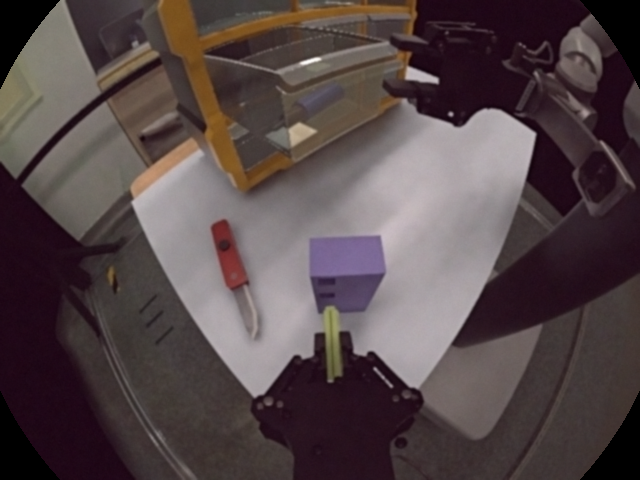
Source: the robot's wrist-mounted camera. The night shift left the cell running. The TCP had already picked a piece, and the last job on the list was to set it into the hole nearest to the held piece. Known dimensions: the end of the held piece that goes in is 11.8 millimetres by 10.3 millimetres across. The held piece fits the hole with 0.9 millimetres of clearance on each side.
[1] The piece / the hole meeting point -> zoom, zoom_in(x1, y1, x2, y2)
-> zoom_in(280, 260, 380, 360)
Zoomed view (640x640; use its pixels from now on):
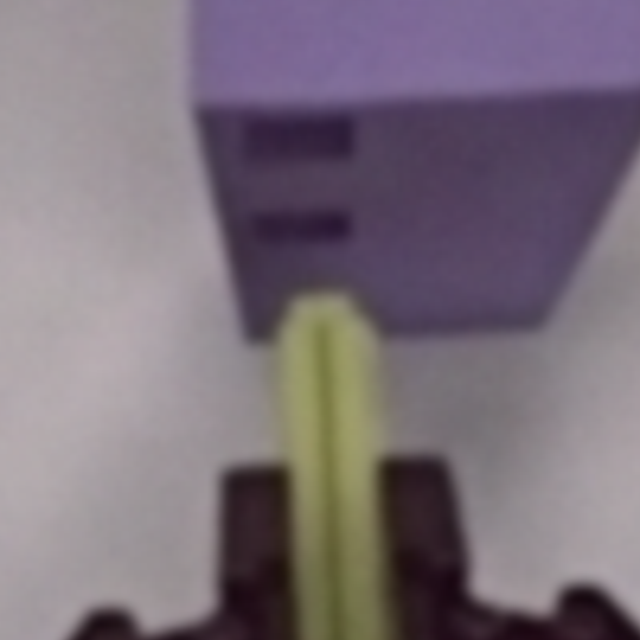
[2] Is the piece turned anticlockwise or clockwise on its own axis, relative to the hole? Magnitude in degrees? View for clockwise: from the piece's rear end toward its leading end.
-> Hard to tell from this view: somewhere between 11° clockwise and 20° anticlockwise. A closer look or another angle would help.
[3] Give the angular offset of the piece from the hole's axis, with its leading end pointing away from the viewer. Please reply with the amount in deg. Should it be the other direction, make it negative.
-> -1
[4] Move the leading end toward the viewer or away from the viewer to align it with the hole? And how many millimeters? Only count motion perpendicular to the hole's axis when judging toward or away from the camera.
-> Unclear from this view: somewhere between 4.0 mm toward and 8.0 mm away. A closer look or another angle would help.
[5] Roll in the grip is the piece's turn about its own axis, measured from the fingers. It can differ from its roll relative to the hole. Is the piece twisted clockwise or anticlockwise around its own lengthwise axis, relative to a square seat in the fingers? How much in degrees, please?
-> Can't tell exactly from this view: probably between 11° clockwise and 20° anticlockwise. A closer look or another angle would help.
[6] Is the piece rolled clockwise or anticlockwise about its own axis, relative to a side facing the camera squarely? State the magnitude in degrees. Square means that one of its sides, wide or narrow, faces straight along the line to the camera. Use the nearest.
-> Unclear from this view: somewhere between 11° clockwise and 20° anticlockwise. I'd look again from closer, or from another side.
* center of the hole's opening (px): (300, 227)
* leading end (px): (325, 303)
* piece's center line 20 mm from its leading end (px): (333, 467)
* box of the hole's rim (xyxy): [248, 208, 351, 244]
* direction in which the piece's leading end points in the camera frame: [-0.04, -0.88, 0.48]
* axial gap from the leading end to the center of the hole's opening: 10.0 mm
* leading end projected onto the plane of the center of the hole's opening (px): (322, 224)
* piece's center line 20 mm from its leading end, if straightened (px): (330, 467)
